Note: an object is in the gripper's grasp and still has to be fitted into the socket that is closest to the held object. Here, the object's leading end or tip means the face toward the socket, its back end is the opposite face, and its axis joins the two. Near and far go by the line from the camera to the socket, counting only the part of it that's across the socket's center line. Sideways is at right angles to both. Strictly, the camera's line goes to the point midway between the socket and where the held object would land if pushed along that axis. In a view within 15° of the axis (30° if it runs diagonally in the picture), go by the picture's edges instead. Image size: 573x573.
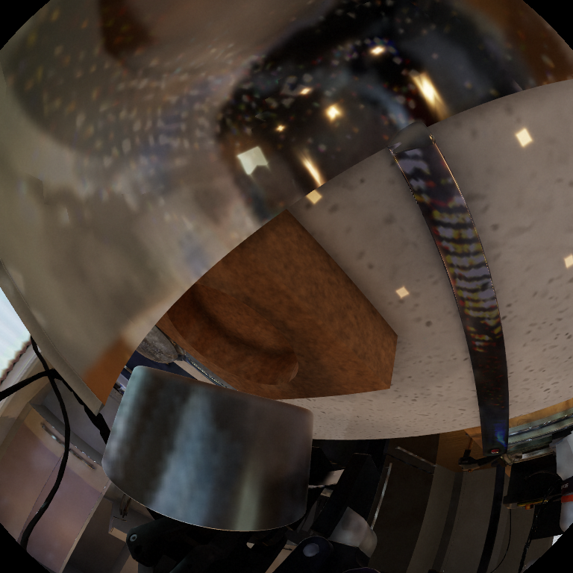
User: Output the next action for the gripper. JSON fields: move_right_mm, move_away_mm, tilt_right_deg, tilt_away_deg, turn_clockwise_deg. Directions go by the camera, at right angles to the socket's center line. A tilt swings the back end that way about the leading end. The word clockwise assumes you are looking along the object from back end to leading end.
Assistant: {"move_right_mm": -7.8, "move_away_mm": 15.3, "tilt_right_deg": -16, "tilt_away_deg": -9, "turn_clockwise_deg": 0}
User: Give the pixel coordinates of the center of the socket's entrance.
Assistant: [226, 342]
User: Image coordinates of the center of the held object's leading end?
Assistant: [223, 394]
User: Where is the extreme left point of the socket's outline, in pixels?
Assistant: [164, 301]
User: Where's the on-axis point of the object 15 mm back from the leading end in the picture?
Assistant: [211, 444]
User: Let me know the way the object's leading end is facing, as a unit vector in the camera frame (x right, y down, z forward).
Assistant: [0.17, -0.85, 0.51]
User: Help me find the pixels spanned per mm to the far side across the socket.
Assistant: 1.1
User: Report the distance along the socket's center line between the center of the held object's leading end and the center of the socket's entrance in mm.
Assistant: 21 mm
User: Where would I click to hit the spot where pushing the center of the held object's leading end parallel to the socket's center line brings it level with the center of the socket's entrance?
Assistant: [255, 337]
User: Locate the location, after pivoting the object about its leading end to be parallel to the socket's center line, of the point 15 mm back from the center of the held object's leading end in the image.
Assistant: [197, 439]
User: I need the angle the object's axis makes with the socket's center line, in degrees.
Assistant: 19 degrees
